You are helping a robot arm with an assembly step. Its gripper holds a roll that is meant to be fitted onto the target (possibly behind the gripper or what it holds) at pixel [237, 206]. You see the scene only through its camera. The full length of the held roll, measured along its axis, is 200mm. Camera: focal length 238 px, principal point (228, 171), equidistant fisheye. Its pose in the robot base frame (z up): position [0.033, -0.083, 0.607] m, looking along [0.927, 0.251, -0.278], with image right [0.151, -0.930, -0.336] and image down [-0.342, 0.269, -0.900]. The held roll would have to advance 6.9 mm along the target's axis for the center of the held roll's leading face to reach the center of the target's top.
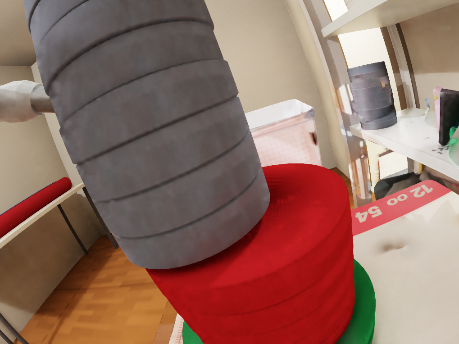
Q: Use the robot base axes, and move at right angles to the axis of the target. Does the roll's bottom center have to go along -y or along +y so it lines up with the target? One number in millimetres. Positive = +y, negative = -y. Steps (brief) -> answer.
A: Move right ≈ 34.8 mm, along [0.37, -0.93, 0.00]
Move to the far side ≈ -0.7 mm, along [0.93, 0.37, 0.00]
y: 34.8 × -0.93 + -0.7 × 0.37 = -32.6 mm
So: -32.6
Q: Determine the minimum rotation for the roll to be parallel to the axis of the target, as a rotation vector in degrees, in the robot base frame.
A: [-1, 2, 0]
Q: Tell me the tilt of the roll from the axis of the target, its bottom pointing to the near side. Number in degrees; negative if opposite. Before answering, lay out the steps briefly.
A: If it were straight, the roll would be seen about 67° from end-on
It's seen about 65° from end-on
Its top leans 67 - 65 = 2° to the near side, so its bottom points to the far side
So: -2
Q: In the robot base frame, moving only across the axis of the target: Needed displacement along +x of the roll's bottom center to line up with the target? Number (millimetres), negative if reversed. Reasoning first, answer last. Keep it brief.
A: Move right ≈ 34.8 mm, along [0.37, -0.93, 0.00]
Move to the far side ≈ -0.7 mm, along [0.93, 0.37, 0.00]
x: 34.8 × 0.37 + -0.7 × 0.93 = 12.2 mm
So: 12.2
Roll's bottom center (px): (194, 216)
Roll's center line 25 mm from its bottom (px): (181, 188)
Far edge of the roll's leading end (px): (189, 190)
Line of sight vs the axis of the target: 65°
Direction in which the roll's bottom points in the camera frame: [0.33, 0.89, 0.31]
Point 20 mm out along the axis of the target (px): (229, 184)
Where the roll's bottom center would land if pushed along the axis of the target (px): (197, 223)
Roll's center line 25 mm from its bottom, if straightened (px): (181, 188)
